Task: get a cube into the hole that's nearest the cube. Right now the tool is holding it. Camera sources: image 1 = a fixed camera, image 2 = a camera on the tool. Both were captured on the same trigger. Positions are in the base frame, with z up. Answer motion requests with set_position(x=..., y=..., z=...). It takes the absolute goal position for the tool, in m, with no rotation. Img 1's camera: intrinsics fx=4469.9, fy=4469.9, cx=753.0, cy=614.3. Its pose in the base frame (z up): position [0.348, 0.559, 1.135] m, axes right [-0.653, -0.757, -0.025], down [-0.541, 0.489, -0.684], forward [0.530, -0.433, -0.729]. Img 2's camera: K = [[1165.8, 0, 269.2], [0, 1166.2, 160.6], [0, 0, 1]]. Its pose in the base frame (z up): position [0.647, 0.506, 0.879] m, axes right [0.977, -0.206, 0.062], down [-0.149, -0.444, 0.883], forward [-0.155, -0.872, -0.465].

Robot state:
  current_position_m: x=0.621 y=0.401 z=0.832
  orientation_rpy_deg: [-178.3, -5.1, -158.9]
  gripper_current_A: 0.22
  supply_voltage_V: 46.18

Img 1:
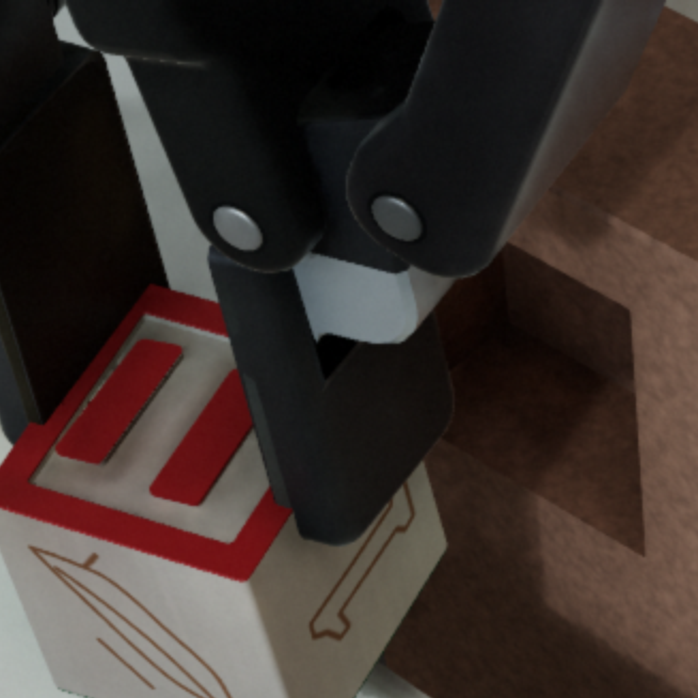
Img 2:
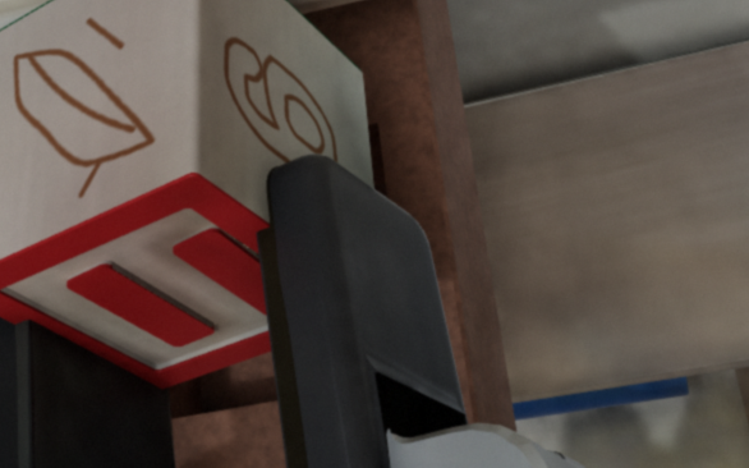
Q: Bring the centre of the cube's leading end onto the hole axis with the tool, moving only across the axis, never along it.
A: set_position(x=0.613, y=0.400, z=0.827)
